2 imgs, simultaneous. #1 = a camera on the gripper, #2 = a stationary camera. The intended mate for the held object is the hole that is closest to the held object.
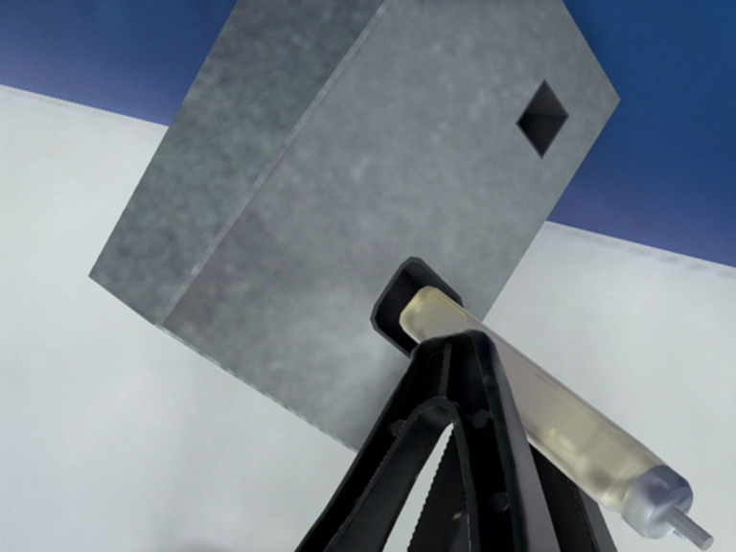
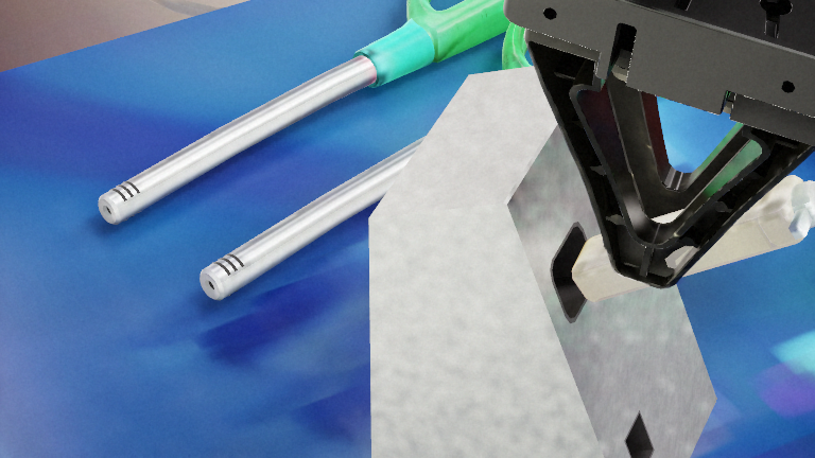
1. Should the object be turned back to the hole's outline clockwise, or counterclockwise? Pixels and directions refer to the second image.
clockwise
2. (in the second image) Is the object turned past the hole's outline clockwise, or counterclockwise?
counterclockwise
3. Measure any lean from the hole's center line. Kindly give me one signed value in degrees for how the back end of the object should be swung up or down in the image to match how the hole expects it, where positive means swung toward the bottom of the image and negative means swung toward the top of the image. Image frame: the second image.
+10°
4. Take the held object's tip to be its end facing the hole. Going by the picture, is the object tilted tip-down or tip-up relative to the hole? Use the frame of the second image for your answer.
tip-down
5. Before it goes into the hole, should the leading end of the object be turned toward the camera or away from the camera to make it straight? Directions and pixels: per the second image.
toward
